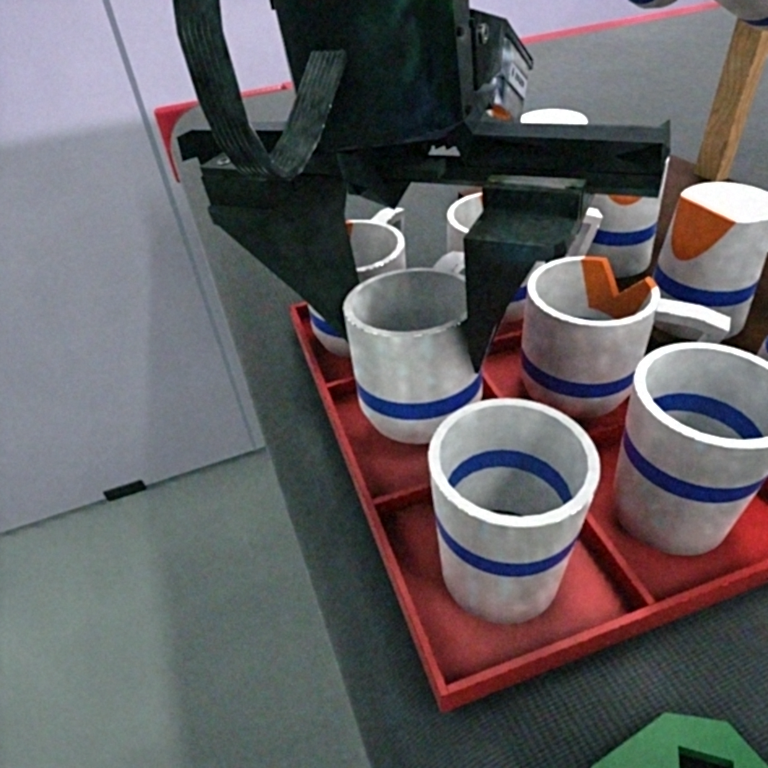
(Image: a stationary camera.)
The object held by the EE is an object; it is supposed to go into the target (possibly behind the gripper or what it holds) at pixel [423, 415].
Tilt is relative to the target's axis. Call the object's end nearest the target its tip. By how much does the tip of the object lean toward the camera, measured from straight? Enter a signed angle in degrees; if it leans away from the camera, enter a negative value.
5°

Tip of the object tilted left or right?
Right
